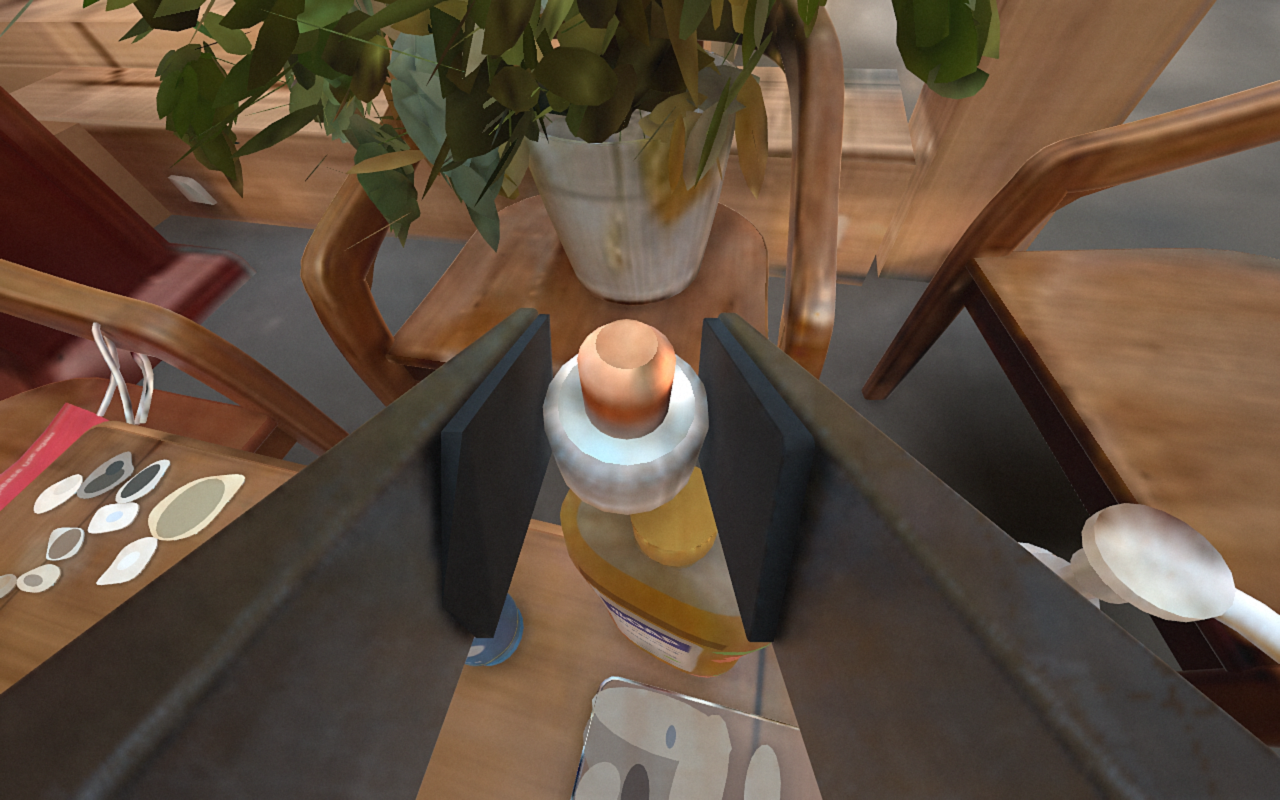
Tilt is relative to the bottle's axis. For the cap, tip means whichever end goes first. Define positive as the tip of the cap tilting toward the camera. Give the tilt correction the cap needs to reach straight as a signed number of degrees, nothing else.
5
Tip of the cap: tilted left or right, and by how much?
Left by 5°
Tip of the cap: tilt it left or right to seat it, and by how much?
Right by 5°
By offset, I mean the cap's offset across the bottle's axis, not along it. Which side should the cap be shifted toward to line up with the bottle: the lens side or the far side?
the lens side
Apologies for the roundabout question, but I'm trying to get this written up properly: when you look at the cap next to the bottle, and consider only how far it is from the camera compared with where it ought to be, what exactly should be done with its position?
Move it closer to the camera
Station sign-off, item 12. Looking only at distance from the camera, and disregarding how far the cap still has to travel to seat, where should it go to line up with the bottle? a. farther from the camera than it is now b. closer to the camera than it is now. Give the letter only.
b
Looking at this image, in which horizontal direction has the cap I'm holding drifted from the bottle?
To the left.
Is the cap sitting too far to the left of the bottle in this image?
Yes
